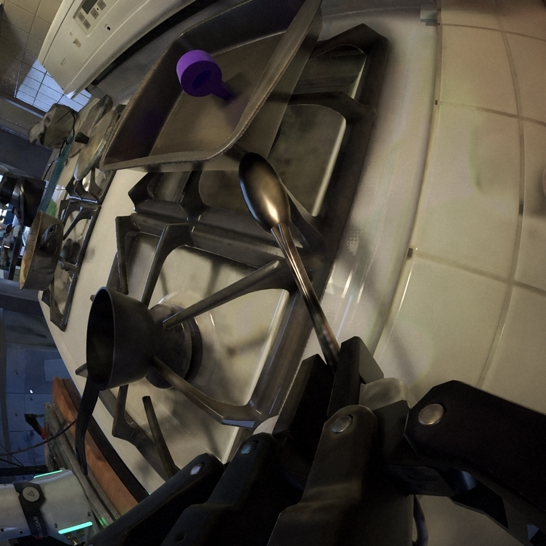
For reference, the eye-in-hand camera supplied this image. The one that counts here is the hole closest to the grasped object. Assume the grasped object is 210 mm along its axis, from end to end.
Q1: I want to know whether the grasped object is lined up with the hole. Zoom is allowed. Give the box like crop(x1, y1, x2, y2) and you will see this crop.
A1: crop(30, 0, 330, 300)
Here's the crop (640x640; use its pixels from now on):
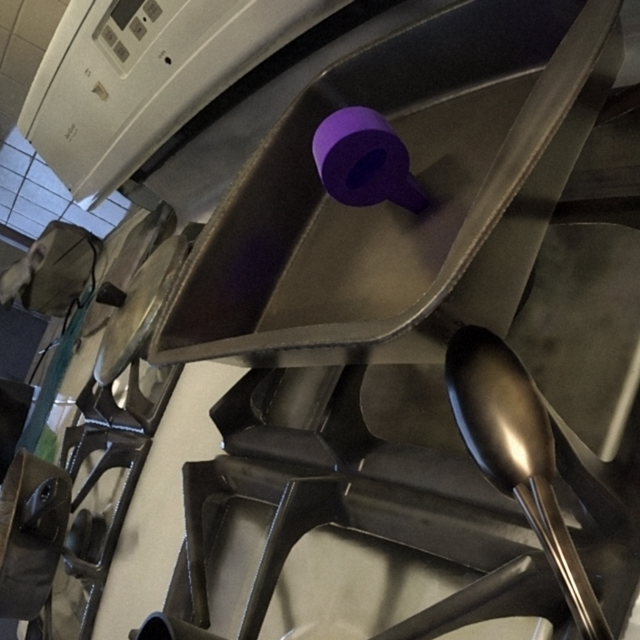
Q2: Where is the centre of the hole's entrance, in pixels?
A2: (366, 169)
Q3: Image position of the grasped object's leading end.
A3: (458, 330)
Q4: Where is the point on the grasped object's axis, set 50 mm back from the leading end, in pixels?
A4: (525, 469)
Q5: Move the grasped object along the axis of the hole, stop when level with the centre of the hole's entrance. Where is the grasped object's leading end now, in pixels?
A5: (373, 166)
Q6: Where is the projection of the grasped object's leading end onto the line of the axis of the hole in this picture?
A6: (447, 335)
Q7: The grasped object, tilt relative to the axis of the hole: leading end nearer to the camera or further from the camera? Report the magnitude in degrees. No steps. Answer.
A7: Further, 0.4 deg
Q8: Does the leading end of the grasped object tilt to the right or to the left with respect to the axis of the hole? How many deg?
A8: Right, 0.2 deg
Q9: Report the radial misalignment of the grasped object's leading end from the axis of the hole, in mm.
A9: 3.2 mm
